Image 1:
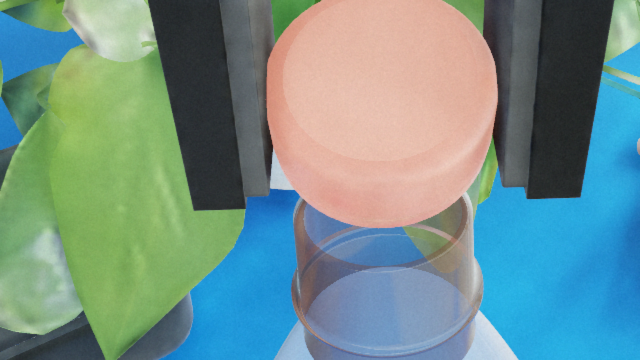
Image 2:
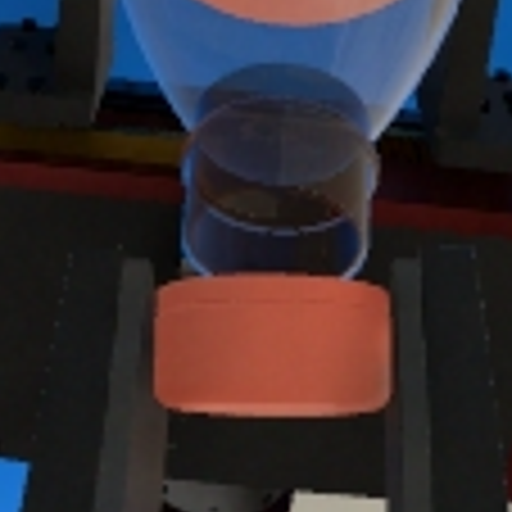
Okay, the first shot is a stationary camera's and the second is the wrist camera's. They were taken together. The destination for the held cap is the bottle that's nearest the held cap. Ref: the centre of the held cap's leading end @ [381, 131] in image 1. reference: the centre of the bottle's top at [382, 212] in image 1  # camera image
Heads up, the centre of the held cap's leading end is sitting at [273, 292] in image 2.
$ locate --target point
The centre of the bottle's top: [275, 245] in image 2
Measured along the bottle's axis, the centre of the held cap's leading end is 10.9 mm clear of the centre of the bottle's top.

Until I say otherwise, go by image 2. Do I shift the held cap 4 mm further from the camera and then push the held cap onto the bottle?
No. Tilt the held cap's back end 2.3° to the left and 26.0° nearer to the camera, pivoting on its leading end. Then make that move, and guide it straight on.
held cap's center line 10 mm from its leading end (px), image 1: [380, 94]
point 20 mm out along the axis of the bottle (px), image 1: [376, 93]
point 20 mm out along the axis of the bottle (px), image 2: [268, 371]
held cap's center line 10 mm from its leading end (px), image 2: [272, 370]
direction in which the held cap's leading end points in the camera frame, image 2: [0.03, -0.97, 0.24]
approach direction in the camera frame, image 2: [0.09, -0.77, 0.63]
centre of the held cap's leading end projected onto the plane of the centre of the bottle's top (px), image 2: [277, 225]
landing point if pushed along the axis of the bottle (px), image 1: [384, 193]

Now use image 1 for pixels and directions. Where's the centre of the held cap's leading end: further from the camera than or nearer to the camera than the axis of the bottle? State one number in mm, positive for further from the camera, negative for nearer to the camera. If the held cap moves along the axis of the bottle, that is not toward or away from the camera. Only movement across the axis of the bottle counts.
4

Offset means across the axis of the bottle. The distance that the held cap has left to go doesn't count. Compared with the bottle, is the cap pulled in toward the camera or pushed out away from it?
Pushed out
